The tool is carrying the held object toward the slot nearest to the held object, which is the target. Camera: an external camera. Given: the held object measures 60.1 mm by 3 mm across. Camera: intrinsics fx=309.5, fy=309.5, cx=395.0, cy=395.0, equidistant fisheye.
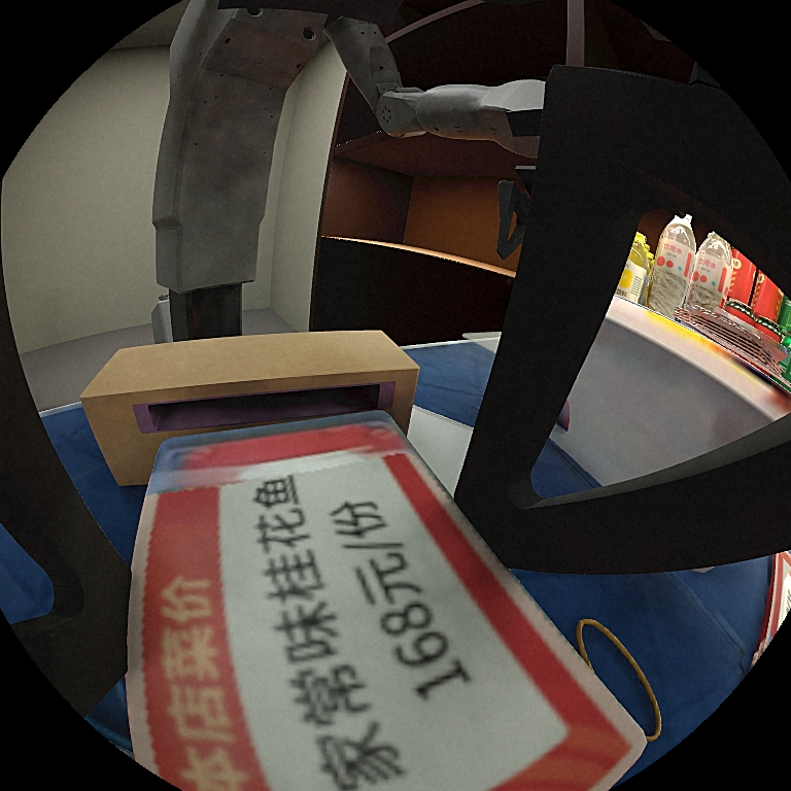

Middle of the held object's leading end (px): (274, 428)
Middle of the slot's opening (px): (264, 407)
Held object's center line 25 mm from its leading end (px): (287, 500)
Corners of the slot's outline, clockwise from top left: (147, 405), (380, 384), (377, 408), (155, 430)
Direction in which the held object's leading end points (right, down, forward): [-0.40, -0.46, 0.79]
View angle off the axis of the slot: 32°
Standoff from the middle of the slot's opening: 7.0 mm
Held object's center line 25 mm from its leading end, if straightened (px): (286, 505)
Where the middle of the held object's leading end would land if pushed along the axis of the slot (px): (272, 413)

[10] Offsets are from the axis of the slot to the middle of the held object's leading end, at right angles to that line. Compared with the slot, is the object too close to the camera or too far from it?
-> Too far

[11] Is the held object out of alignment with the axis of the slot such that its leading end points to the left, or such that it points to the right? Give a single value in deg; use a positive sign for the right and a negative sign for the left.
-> -1

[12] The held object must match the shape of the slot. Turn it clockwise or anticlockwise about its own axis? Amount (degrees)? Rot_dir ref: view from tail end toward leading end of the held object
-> 2° clockwise

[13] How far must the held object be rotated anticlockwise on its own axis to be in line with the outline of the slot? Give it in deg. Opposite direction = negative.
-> -2
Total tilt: 3°
